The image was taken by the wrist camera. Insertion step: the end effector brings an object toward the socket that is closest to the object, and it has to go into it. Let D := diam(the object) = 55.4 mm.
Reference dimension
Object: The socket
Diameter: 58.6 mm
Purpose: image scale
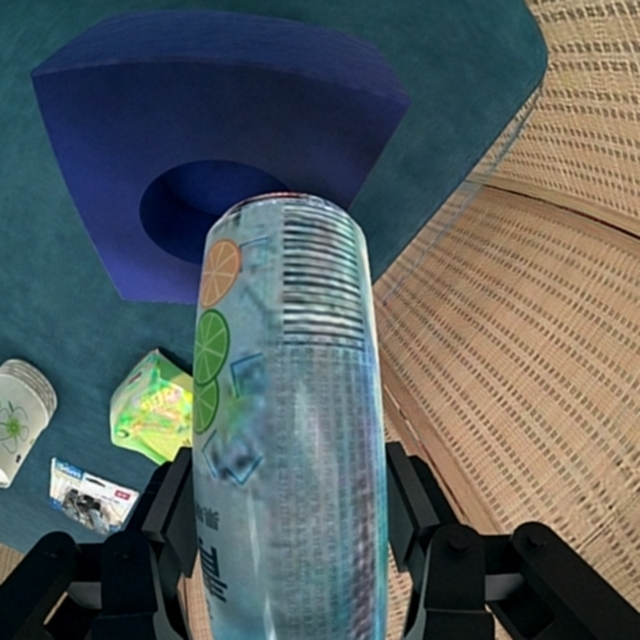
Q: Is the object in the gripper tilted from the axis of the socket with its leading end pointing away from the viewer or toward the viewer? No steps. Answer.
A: toward
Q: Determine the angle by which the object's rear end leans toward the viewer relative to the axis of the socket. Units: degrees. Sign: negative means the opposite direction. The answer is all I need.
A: -4
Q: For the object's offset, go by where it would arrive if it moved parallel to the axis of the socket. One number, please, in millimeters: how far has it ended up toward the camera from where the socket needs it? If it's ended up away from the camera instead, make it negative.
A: -1.8 mm
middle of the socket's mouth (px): (219, 224)
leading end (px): (285, 237)
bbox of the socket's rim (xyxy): [139, 160, 302, 268]
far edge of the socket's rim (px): (222, 268)
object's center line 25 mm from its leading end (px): (285, 302)
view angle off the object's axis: 56°
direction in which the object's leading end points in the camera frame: [-0.04, -0.95, 0.32]
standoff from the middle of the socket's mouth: 0.30 cm
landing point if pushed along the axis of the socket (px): (285, 231)
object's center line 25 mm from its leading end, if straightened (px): (286, 300)
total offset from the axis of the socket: 2.39 cm
